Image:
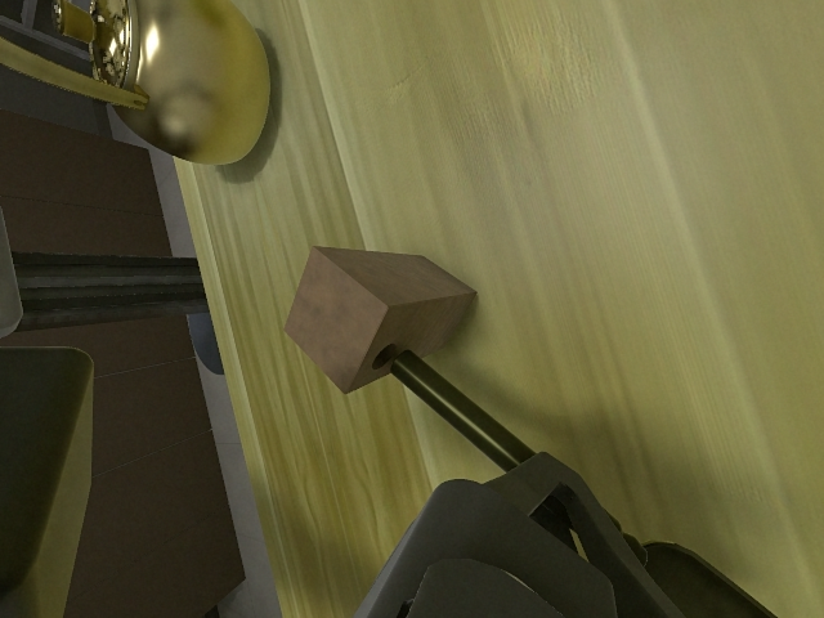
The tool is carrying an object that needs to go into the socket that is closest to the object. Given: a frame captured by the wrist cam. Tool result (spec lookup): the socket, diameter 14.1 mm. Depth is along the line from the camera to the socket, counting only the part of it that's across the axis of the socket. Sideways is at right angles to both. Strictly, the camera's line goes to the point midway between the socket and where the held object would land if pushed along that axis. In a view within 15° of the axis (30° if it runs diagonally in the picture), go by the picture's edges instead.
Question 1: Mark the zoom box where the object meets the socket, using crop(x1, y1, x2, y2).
crop(330, 300, 470, 440)
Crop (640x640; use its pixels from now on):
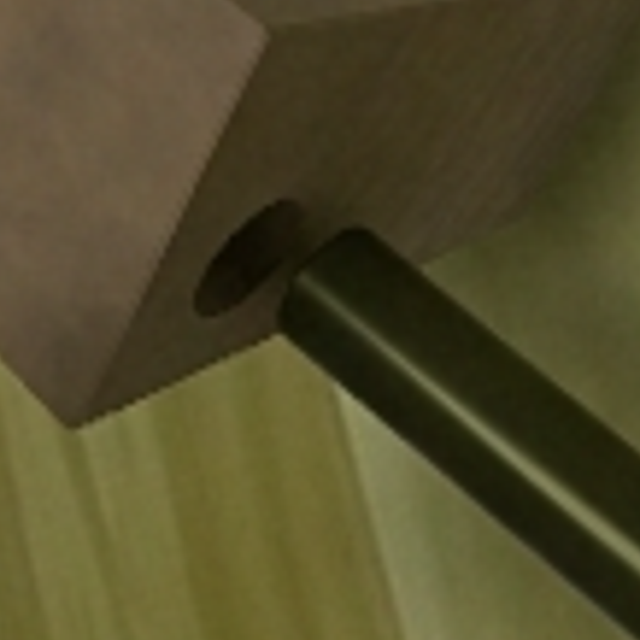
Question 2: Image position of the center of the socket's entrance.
[249, 258]
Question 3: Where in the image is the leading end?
[322, 278]
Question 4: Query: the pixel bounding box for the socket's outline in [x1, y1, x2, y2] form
[192, 197, 303, 319]
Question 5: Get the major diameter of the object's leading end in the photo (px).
139 px
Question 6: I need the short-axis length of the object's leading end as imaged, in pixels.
56 px
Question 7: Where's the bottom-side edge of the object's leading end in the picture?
[277, 332]
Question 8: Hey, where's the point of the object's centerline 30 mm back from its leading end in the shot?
[560, 476]
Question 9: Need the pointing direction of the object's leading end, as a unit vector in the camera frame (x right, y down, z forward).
[-0.72, -0.51, 0.47]
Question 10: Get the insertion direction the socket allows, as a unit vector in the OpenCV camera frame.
[-0.73, -0.56, 0.39]
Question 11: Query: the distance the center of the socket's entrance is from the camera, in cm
13.0 cm
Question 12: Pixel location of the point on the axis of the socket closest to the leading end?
[274, 280]
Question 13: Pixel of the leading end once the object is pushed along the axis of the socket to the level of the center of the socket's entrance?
[299, 257]
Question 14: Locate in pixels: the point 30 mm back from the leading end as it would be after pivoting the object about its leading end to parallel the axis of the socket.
[558, 487]
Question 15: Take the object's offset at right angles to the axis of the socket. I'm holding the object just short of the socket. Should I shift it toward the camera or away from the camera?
I should shift it toward the camera.
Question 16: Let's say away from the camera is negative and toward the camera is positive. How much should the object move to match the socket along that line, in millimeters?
+10 mm
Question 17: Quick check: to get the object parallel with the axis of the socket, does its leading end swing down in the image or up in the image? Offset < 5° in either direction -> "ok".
ok
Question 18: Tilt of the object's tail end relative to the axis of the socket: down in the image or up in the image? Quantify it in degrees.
up, 1°
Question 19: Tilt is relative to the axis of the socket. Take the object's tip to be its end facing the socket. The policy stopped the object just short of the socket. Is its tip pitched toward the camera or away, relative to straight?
Its tip is pitched away from the camera.
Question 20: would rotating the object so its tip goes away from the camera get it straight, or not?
no
